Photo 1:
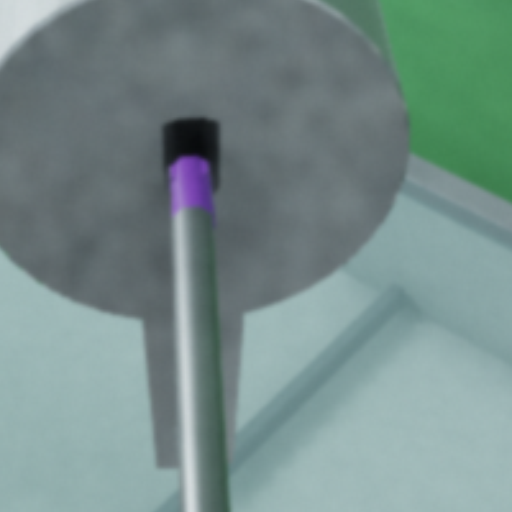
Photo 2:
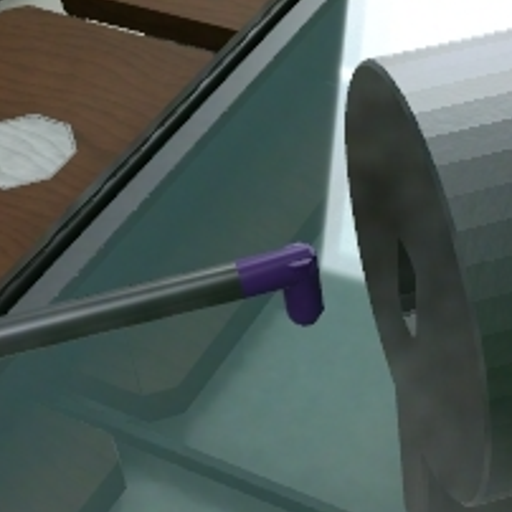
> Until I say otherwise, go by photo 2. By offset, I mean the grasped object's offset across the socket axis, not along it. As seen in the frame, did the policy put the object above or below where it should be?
Above
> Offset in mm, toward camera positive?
3.7 mm
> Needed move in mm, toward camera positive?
-3.7 mm
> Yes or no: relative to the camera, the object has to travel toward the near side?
No
